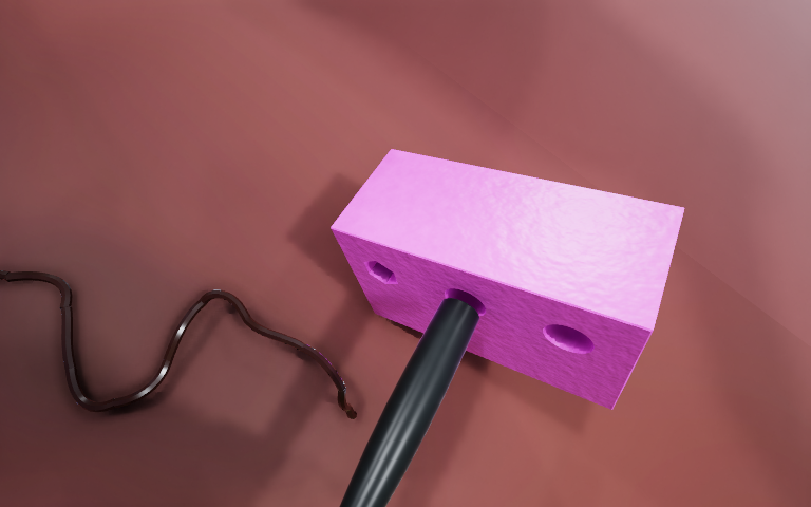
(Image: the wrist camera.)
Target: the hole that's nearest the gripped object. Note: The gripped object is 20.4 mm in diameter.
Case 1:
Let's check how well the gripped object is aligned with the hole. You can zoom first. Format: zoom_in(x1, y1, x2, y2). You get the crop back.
zoom_in(330, 220, 560, 450)
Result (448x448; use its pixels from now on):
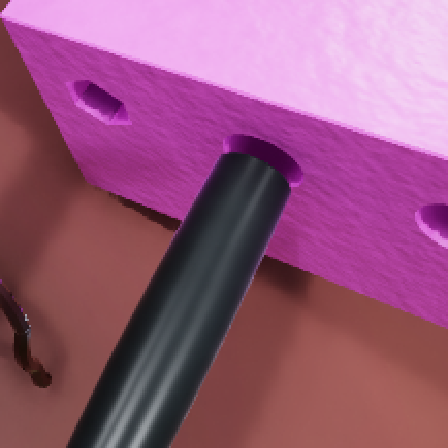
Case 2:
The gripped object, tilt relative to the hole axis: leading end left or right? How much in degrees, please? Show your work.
Leading end at (255, 174)
50 mm back along its center line: (159, 364)
If it were straight, that would be at (157, 362)
The difference has a component of 3.1 px right
At about 4.73 px/mm, that's 3.1 / 4.73 = 0.7 mm
Its rear end leans asin(0.7 / 50) = 1° that way, so its leading end points left
=> 1° left
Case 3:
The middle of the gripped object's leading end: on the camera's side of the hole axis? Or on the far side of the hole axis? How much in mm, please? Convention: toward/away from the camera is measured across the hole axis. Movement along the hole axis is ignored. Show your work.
Leading end at (255, 174), hole at (262, 161)
Gap along the axis ≈ 4.9 mm
Pushed straight in, it lands at (263, 158)
Its miss has a component of 3.3 px towards the camera
Scale that way ≈ 1.77 px/mm
Offset = 3.3 / 1.77 = 1.9 mm
=> 1.9 mm to the camera's side
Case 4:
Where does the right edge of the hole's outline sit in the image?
(302, 182)
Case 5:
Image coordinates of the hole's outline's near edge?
(271, 143)
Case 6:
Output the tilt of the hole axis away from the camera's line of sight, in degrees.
64
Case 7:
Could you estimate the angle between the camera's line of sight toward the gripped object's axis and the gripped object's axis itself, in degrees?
66
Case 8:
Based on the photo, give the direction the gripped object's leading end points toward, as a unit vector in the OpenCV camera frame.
[0.47, -0.76, 0.45]
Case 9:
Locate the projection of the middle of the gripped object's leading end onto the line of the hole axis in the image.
(254, 177)
